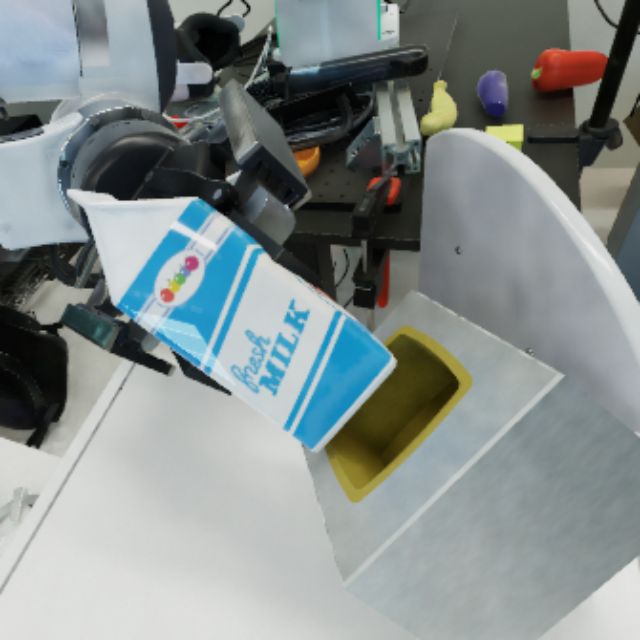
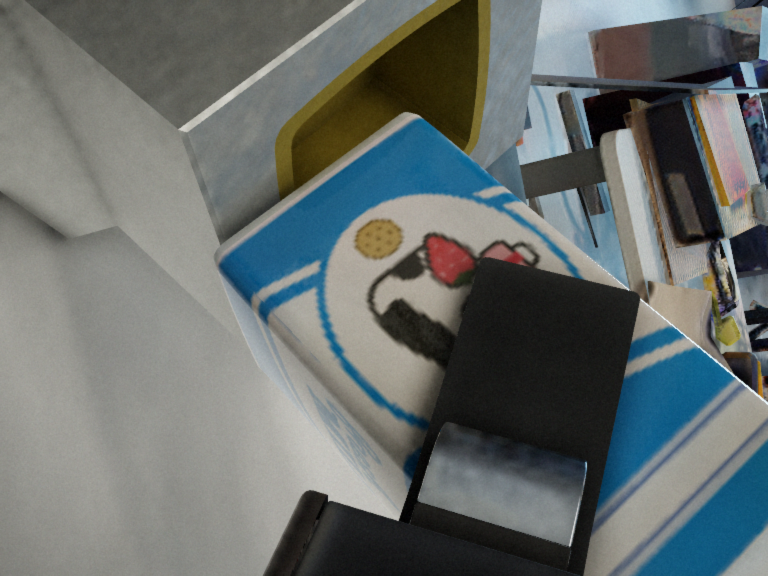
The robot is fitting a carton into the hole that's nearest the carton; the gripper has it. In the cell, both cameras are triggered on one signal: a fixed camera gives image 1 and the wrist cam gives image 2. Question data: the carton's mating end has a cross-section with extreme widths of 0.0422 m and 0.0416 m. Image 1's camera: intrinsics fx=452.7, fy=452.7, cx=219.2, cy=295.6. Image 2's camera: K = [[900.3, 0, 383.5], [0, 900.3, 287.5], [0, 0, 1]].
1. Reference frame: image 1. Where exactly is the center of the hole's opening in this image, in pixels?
x=381, y=403
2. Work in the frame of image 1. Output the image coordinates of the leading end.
x=344, y=386
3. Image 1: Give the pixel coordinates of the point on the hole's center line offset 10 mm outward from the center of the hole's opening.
x=356, y=384
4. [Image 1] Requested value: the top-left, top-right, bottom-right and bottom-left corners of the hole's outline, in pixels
x=402, y=327, x=470, y=382, x=354, y=500, x=320, y=417
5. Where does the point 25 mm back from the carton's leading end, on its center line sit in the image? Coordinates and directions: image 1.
x=286, y=343
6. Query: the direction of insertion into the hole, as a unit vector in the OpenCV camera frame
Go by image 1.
[0.79, 0.59, 0.14]
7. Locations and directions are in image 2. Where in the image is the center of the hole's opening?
x=392, y=142
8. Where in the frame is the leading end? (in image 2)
x=325, y=240
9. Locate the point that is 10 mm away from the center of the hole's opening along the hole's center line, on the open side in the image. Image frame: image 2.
x=436, y=174
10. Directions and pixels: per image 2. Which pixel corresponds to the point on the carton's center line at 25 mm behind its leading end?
x=427, y=339
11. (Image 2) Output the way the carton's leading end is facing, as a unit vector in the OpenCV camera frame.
[-0.66, -0.64, 0.40]
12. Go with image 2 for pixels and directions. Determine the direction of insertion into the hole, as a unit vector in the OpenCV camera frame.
[-0.71, -0.59, 0.38]
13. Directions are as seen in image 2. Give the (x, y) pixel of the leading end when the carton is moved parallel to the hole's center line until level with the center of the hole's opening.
x=315, y=232
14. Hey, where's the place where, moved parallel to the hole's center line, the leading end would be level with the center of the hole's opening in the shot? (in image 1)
x=349, y=390
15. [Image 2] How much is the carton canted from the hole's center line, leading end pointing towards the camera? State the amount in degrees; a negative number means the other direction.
-2
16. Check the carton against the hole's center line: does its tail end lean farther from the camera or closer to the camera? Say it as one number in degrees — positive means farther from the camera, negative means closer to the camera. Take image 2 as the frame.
-2
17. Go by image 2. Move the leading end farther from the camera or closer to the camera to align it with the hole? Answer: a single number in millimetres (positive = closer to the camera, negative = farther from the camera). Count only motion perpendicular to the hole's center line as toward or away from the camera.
-2.2
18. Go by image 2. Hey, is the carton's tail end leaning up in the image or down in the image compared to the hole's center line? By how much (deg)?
4° down
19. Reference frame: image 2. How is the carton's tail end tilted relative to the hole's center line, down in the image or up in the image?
down
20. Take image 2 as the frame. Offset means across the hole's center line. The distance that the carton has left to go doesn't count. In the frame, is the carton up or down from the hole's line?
It's down from the line in the frame.
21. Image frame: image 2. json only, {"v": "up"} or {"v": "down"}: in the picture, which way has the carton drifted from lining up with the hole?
{"v": "down"}
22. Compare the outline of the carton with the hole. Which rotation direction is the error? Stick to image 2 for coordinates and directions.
Counterclockwise
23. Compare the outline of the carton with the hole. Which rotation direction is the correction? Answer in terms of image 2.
Clockwise
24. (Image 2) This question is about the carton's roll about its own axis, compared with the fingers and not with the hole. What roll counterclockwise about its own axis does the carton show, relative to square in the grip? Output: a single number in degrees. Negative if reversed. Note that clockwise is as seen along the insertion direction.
-1
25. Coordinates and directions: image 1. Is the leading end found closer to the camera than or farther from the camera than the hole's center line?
farther
